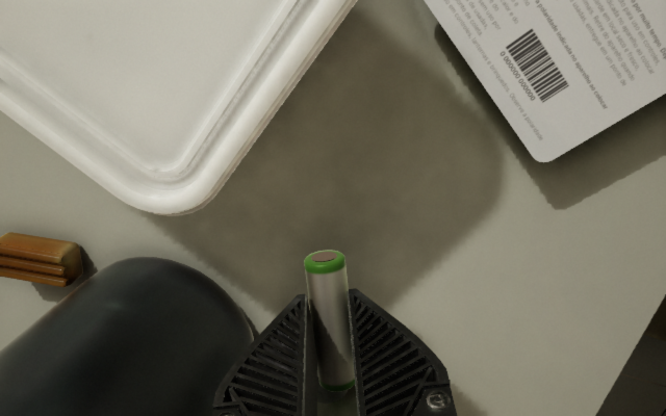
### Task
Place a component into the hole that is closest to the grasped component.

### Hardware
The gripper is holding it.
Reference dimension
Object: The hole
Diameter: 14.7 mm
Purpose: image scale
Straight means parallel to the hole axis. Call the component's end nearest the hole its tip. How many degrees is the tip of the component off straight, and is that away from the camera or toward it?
7°, toward the camera
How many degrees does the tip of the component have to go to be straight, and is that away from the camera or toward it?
7°, away from the camera
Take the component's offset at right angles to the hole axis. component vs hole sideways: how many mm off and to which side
4 mm, right
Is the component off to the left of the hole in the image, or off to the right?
It's off to the right.
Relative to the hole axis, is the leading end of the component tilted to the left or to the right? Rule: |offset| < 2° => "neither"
neither
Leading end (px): [338, 383]
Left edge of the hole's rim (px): [307, 390]
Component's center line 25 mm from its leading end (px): [331, 322]
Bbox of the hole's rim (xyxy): [307, 374, 347, 403]
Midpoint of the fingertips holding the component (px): [331, 322]
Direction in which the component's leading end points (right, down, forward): [0.10, 0.95, 0.28]
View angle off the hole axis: 48°
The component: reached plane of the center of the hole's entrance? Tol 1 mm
Yes
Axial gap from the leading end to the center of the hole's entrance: 1 mm
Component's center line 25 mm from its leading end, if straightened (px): [333, 327]
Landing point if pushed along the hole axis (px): [338, 385]
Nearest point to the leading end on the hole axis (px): [327, 386]
